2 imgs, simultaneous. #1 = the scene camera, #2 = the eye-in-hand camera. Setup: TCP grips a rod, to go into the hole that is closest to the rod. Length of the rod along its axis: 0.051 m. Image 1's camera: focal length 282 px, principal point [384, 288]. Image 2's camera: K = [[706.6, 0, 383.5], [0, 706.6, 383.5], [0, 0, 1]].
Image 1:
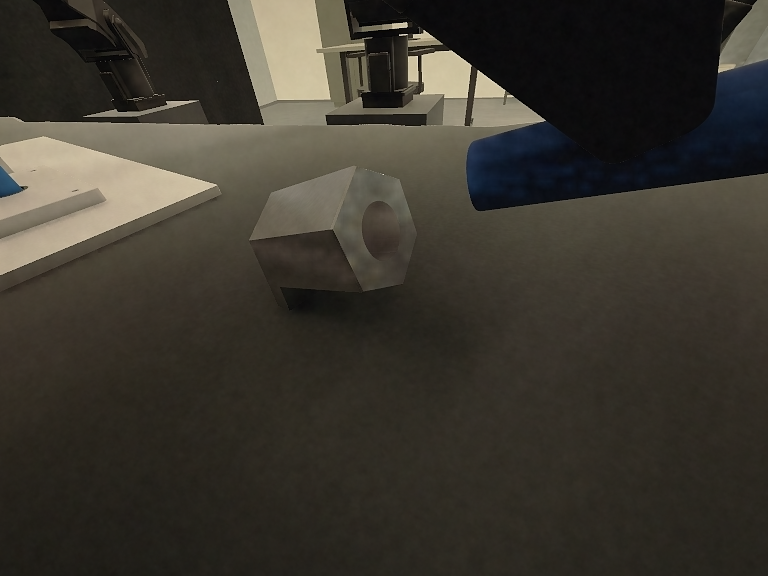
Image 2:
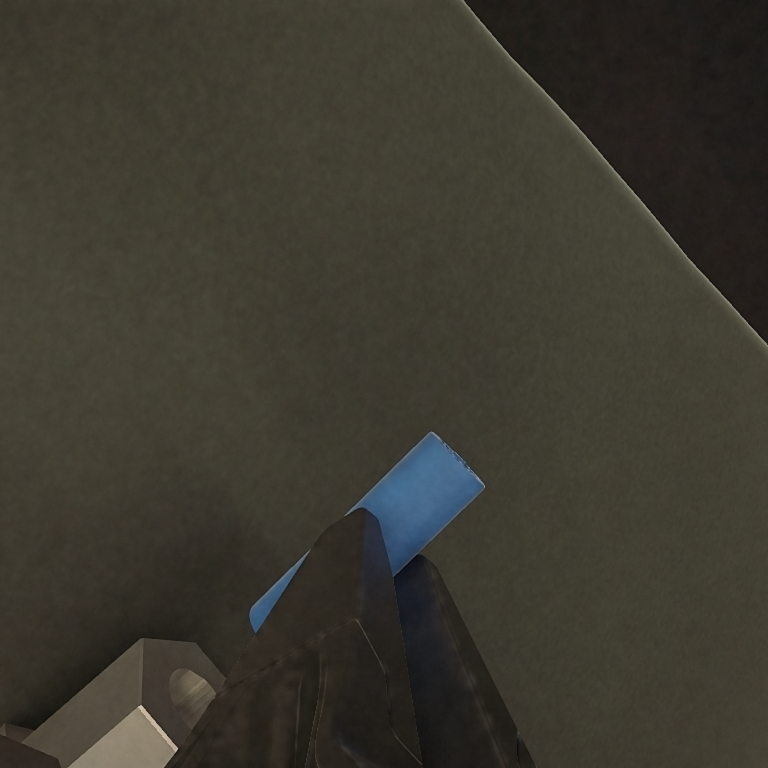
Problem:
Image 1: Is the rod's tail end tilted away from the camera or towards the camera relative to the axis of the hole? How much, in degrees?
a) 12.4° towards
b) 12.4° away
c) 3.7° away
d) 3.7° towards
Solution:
c
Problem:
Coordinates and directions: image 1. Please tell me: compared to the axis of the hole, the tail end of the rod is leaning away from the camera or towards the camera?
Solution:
Away
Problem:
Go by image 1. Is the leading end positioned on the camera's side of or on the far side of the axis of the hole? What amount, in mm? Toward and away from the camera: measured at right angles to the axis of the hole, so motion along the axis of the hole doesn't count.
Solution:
Far side, 3.0 mm
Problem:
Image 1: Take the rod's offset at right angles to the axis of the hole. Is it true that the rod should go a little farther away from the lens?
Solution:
No
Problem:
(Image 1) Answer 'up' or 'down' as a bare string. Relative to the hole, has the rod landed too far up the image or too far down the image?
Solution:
up
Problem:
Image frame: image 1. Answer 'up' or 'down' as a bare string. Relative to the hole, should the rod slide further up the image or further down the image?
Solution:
down
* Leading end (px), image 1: [472, 178]
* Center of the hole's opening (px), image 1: [382, 231]
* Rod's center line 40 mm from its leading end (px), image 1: [759, 121]
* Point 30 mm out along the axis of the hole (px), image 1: [493, 219]
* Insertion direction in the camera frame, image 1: [-0.78, -0.04, 0.63]
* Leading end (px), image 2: [273, 639]
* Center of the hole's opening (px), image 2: [198, 703]
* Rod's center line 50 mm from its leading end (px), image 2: [456, 459]
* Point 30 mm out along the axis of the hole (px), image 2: [305, 611]
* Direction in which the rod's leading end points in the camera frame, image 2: [-0.71, 0.70, 0.06]
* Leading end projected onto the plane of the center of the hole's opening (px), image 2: [178, 720]
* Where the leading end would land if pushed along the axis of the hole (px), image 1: [383, 196]
